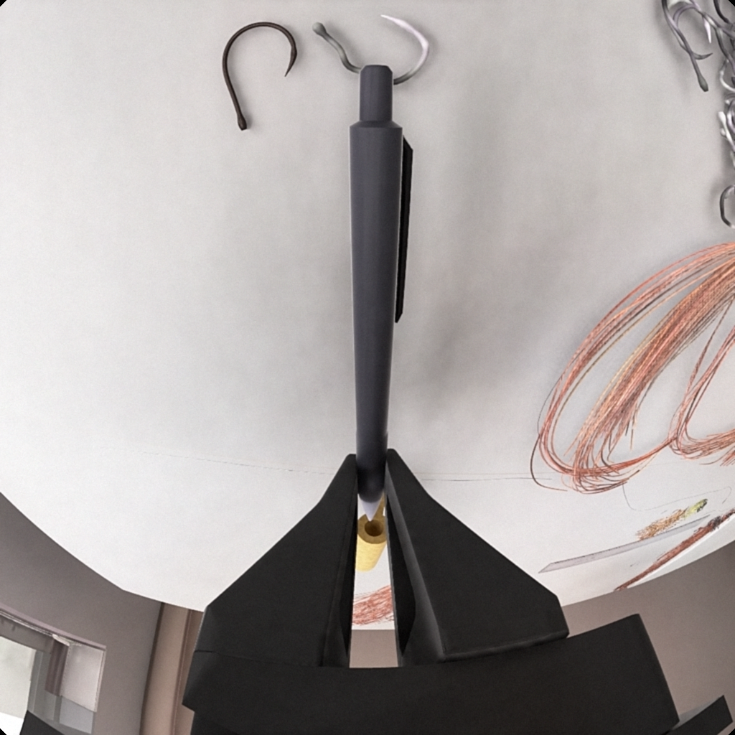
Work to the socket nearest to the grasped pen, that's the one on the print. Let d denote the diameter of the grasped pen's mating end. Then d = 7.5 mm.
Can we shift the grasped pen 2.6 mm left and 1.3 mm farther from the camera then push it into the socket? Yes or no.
No. That move goes the wrong way. Tilt the grasped pen's back end 6 degrees right and 3 degrees farther from the camera, pivoting on its leading end. Shift the grasped pen 2.6 mm right and 1.3 mm farther from the camera. Then slide it straight in.
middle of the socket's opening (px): x=374, y=528
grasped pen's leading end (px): x=370, y=520
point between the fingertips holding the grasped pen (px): x=370, y=465
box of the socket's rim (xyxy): [364, 519, 383, 536]
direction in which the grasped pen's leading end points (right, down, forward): [-0.01, 0.75, 0.67]
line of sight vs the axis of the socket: 25 degrees
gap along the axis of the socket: 8.9 mm
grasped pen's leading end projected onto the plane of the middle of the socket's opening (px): x=367, y=528
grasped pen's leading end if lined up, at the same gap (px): x=377, y=519
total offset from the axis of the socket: 2.9 mm
